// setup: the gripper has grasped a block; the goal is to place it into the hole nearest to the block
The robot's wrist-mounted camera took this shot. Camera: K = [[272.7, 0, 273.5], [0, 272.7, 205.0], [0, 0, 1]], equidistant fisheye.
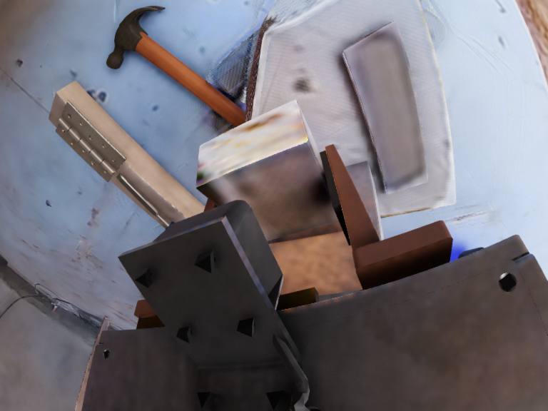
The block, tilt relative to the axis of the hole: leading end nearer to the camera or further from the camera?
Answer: further
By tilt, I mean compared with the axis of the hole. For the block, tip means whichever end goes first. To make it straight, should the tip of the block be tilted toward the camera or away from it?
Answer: The tip should be tilted 17.8° toward the camera.
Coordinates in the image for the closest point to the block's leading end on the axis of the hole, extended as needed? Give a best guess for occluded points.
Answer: [303, 213]
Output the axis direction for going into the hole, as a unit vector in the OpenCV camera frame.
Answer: [0.44, 0.70, 0.57]
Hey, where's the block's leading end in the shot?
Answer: [298, 214]
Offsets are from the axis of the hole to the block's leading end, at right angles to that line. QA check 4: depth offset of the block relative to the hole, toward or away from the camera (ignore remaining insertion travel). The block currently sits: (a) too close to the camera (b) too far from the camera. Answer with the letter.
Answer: b
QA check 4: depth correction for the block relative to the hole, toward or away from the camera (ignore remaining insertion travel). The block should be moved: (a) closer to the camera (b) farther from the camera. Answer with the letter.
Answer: a
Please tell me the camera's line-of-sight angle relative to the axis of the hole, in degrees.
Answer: 49.4
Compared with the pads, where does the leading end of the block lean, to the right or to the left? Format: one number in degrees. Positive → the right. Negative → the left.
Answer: -0.8
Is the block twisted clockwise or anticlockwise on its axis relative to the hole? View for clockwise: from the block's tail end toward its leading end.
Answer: anticlockwise
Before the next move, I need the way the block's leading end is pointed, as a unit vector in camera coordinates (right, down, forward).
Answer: [0.40, 0.47, 0.79]
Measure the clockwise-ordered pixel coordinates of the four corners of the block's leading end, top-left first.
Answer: [260, 208], [332, 183], [343, 221], [263, 245]
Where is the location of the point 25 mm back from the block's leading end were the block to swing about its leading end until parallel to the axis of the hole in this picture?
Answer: [280, 183]
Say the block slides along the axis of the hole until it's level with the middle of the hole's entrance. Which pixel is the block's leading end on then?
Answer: [301, 219]
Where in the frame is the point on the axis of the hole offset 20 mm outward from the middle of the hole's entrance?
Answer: [293, 194]
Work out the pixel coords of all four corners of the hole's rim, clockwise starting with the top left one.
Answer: [270, 210], [349, 191], [351, 229], [262, 246]
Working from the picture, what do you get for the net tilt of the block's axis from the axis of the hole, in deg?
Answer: 18.2
